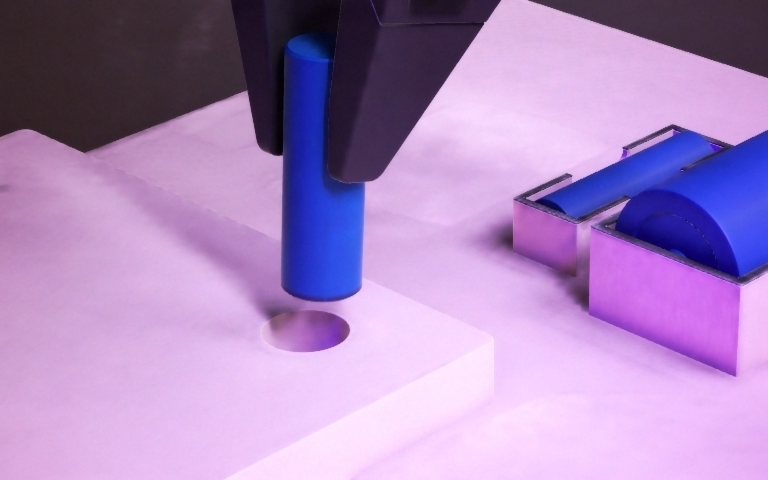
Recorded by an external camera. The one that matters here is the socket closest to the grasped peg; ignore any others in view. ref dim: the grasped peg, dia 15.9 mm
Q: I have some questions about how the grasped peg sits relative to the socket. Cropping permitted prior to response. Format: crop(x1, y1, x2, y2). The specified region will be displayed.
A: crop(60, 30, 470, 440)
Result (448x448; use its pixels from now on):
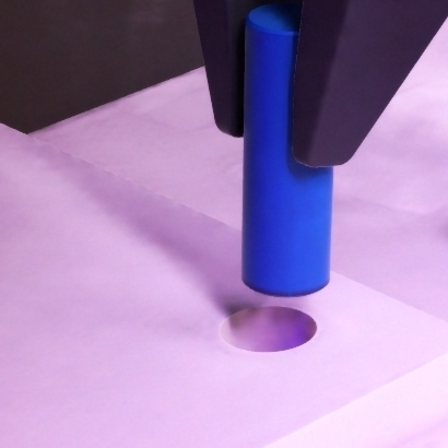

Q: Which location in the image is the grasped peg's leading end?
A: [285, 279]

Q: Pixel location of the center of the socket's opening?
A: [268, 328]

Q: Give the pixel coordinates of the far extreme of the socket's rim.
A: [267, 305]

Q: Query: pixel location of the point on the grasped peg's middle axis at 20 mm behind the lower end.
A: [288, 176]

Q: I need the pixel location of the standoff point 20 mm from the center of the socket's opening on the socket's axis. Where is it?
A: [264, 228]

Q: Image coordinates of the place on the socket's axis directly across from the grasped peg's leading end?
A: [266, 281]

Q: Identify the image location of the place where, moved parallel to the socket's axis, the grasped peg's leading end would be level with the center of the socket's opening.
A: [287, 326]

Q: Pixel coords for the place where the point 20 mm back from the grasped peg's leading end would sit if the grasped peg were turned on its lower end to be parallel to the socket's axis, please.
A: [282, 178]

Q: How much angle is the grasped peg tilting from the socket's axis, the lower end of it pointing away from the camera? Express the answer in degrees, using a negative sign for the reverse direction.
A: -2

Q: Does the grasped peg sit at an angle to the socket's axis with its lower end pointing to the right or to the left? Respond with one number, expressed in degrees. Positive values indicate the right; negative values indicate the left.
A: -3

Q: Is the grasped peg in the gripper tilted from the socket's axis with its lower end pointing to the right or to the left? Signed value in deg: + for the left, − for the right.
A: +3
